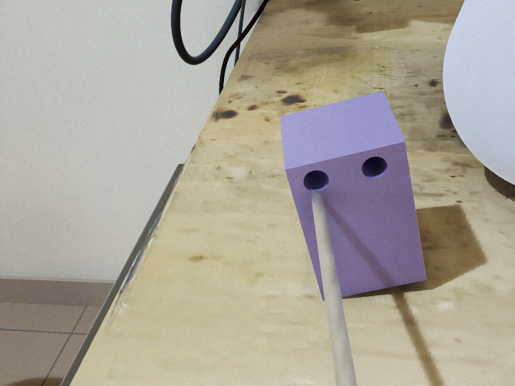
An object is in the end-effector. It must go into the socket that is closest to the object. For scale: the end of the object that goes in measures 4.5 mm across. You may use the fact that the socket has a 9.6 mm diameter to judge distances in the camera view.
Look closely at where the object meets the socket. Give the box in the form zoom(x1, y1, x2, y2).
zoom(270, 160, 370, 260)
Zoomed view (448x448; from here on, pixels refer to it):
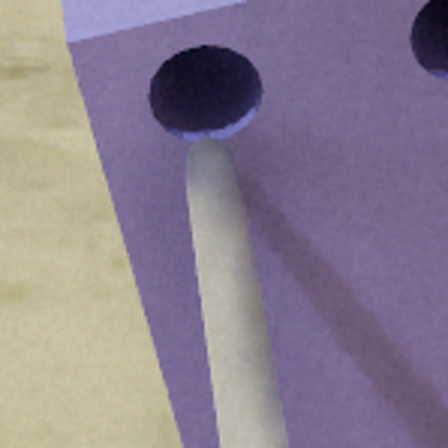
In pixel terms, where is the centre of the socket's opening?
[205, 94]
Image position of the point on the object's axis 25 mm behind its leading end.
[225, 261]
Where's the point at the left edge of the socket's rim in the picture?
[148, 103]
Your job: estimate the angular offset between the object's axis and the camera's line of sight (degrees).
22
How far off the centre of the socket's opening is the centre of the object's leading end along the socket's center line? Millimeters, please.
0.3 mm
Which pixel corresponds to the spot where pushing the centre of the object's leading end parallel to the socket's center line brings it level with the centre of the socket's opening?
[206, 139]
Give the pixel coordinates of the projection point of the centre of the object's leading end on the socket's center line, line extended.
[205, 95]
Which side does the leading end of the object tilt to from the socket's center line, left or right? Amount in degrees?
0°
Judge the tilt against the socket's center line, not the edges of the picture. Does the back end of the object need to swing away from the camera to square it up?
Yes
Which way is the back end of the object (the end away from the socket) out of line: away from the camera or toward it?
Toward it
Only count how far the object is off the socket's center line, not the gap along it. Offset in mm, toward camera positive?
-4.6 mm
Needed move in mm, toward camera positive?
4.6 mm
